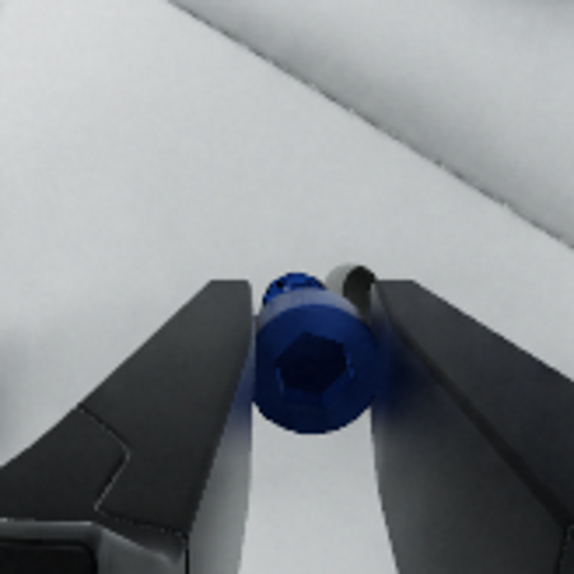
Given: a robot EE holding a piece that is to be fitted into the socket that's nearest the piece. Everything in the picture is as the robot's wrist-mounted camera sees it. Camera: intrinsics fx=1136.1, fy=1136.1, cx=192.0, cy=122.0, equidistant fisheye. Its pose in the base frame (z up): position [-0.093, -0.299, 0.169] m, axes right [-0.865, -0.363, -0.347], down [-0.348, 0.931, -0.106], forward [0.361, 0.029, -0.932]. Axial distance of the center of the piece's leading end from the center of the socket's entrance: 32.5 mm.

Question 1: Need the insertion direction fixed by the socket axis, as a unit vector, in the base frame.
[0.00, 0.00, -1.00]
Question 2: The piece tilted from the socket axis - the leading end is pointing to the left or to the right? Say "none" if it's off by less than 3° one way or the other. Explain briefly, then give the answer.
Leading end at (295, 305)
20 mm back along its center line: (308, 347)
If it were straight, that would be at (244, 314)
The difference has a component of 60.2 px to the right
At about 9.54 px/mm, that's 60.2 / 9.54 = 6.3 mm
Its rear end leans asin(6.3 / 20) = 18° that way, so its leading end points to the left
Answer: left
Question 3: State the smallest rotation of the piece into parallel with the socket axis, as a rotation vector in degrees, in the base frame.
[2, 21, 0]
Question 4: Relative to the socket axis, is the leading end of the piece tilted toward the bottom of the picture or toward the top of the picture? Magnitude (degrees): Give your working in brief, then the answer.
Leading end at (295, 305)
20 mm back along its center line: (308, 347)
If it were straight, that would be at (244, 314)
The difference has a component of 33.0 px toward the bottom of the picture
At about 9.85 px/mm, that's 33.0 / 9.85 = 3.4 mm
Its rear end leans asin(3.4 / 20) = 10° that way, so its leading end points toward the top of the picture
Answer: up, 10°
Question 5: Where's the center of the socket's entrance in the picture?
(350, 294)
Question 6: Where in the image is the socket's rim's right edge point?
(381, 294)
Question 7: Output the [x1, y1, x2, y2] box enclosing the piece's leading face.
[260, 270, 330, 339]
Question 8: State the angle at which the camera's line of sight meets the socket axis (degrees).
13°
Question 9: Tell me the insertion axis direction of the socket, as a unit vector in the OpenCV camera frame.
[0.35, 0.11, 0.93]
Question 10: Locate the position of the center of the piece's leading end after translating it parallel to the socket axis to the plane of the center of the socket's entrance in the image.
(354, 294)
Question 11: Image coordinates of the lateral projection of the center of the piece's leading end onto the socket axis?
(292, 305)
